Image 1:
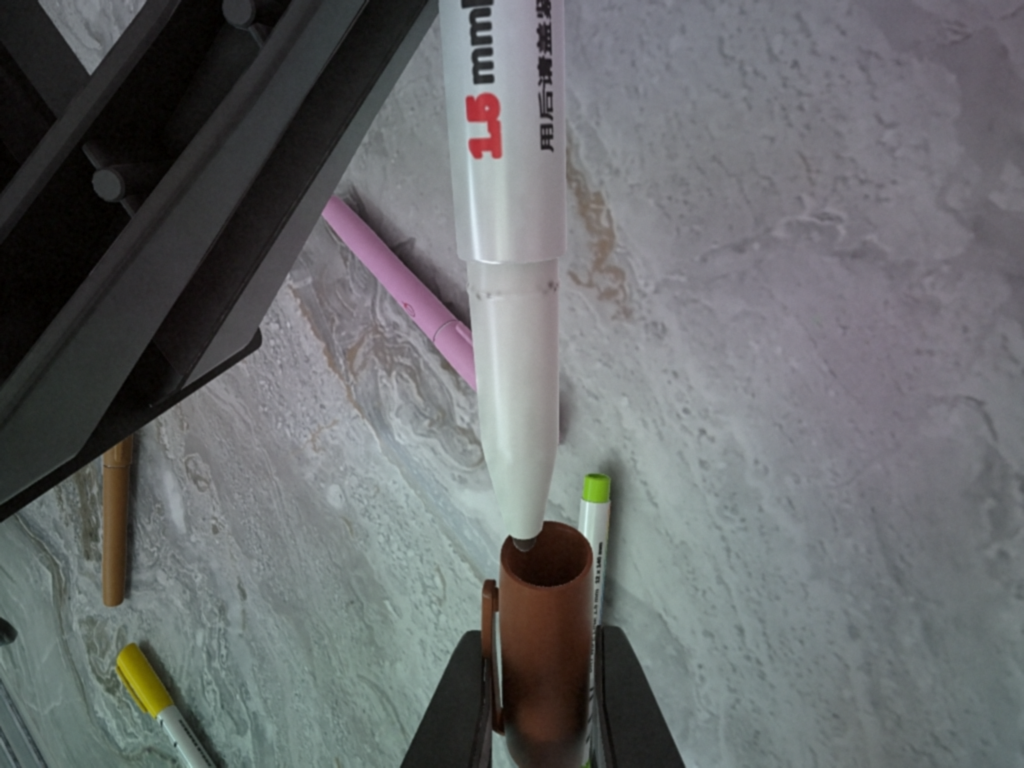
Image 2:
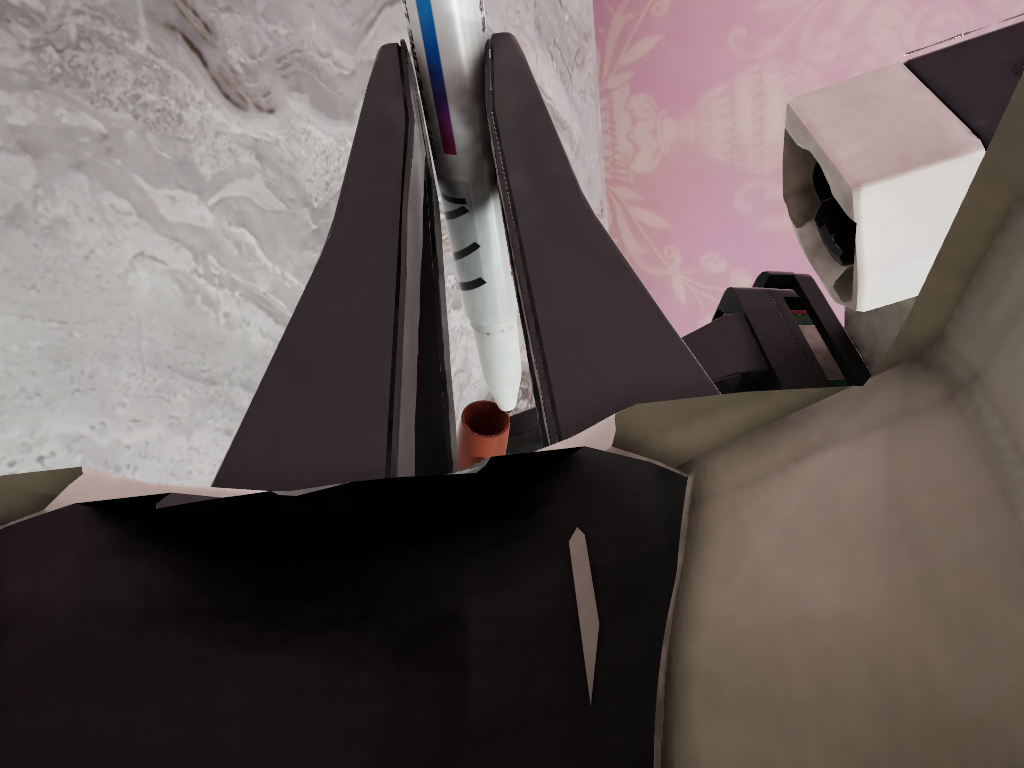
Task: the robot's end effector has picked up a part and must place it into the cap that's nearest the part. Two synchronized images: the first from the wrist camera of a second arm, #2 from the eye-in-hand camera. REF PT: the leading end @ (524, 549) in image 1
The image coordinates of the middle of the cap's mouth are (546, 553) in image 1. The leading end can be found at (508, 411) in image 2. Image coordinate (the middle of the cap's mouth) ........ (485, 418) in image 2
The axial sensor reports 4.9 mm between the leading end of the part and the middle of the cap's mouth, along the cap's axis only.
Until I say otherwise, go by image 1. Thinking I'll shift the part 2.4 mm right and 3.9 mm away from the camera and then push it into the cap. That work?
Not yet. Swing the part's back end 14° towards the camera, pivoting on its leading end. Then make that move, and guide it straight in.

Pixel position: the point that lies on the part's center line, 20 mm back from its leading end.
(516, 373)

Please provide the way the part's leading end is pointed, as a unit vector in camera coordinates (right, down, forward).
[0.05, 0.94, 0.34]

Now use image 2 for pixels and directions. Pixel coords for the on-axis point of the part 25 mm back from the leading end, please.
(495, 331)

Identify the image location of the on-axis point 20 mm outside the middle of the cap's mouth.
(497, 353)

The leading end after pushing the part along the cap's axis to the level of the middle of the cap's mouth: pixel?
(505, 426)

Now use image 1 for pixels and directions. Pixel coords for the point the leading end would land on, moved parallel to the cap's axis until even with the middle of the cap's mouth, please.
(525, 580)

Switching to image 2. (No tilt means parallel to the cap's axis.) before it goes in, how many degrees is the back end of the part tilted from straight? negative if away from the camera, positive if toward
+6°

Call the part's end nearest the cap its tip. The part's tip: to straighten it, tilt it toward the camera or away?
Toward, by 6°.
